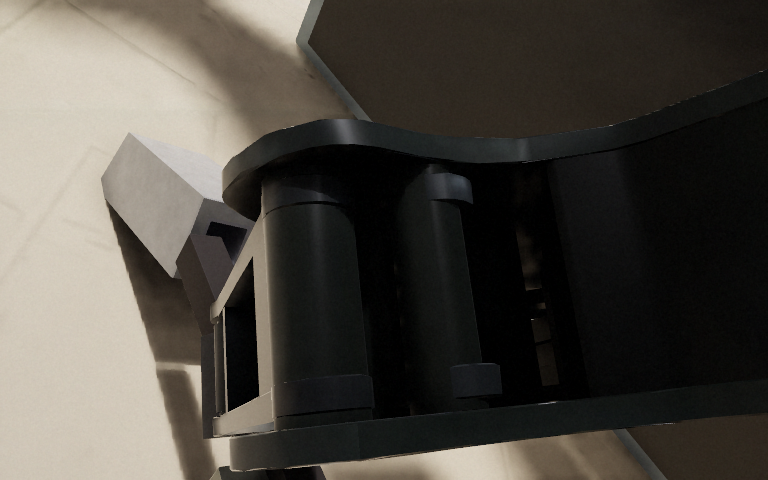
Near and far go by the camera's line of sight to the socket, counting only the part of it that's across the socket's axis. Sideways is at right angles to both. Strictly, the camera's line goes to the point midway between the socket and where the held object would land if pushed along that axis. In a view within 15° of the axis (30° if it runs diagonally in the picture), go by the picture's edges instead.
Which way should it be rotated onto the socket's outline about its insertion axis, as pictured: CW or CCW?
CW

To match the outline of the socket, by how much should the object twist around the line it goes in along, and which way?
Clockwise, 6°.

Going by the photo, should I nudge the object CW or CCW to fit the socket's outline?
Nudge it 6° CW.

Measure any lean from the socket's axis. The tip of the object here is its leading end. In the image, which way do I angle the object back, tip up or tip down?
Tip down

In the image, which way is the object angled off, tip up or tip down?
Tip up

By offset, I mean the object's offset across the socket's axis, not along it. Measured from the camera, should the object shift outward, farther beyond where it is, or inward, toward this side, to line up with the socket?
Outward

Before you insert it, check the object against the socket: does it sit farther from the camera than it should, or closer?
Closer
